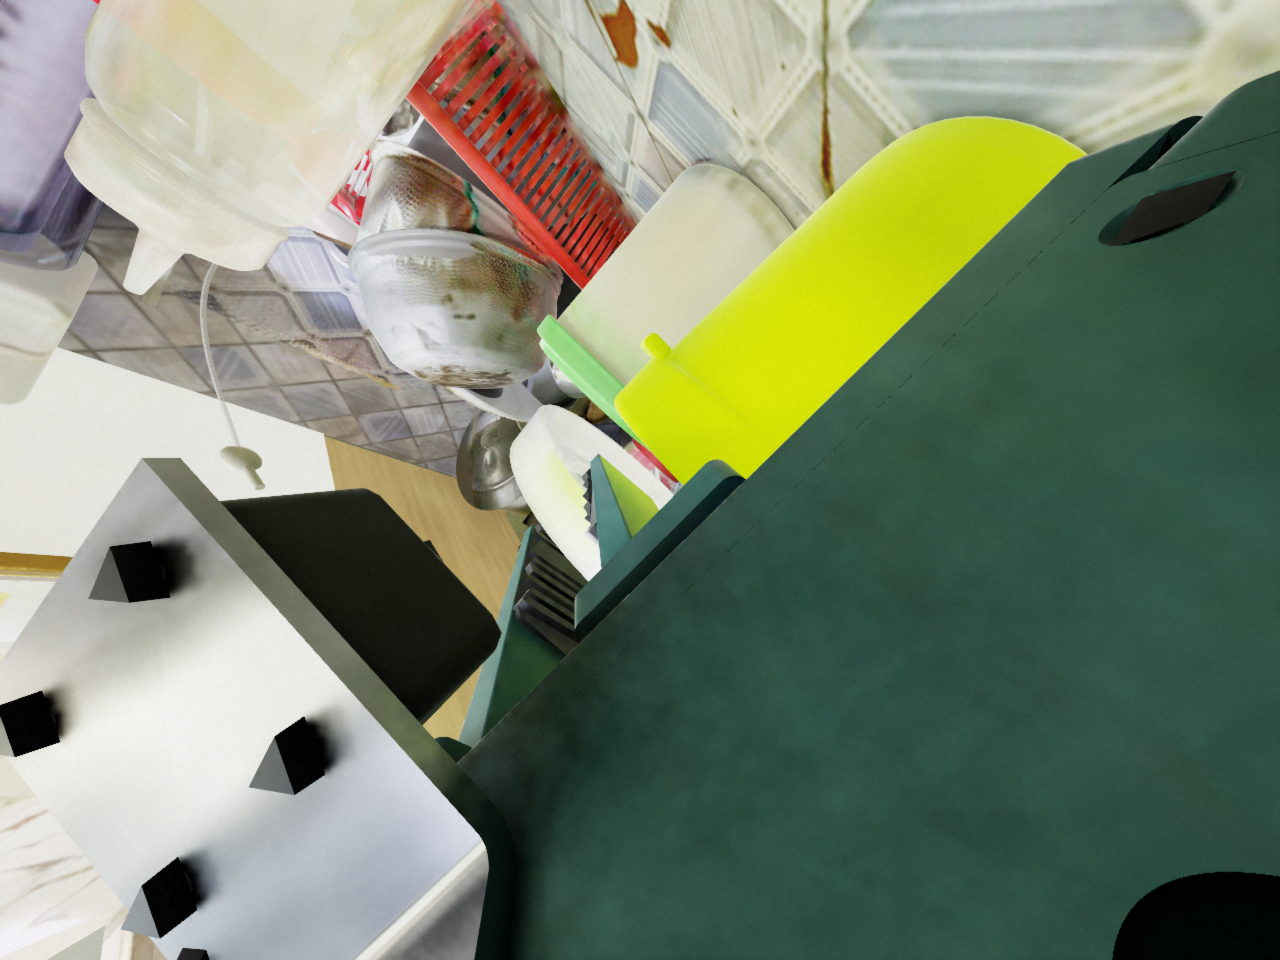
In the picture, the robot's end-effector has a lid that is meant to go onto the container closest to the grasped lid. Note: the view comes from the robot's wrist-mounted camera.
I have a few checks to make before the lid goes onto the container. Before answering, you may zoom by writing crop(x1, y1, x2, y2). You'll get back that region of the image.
crop(450, 190, 1000, 740)
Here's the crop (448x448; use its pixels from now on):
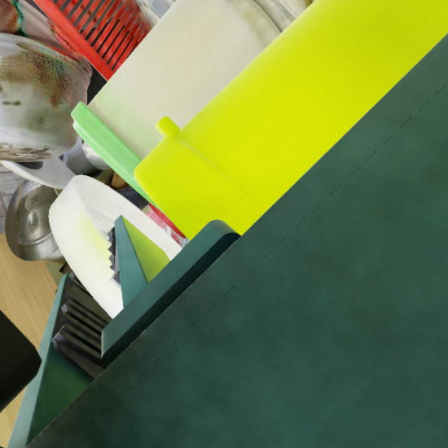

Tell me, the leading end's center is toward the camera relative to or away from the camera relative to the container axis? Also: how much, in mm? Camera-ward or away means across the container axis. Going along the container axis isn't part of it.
Unclear from this view: probably between 27.0 mm toward and 2.0 mm away. I'd look again from closer, or from another side.
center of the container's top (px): [216, 252]
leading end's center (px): [169, 257]
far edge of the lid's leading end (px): [183, 248]
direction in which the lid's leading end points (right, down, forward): [0.69, -0.71, -0.17]
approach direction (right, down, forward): [0.68, -0.71, -0.16]
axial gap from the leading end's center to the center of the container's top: 19.1 mm
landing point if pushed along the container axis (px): [194, 231]
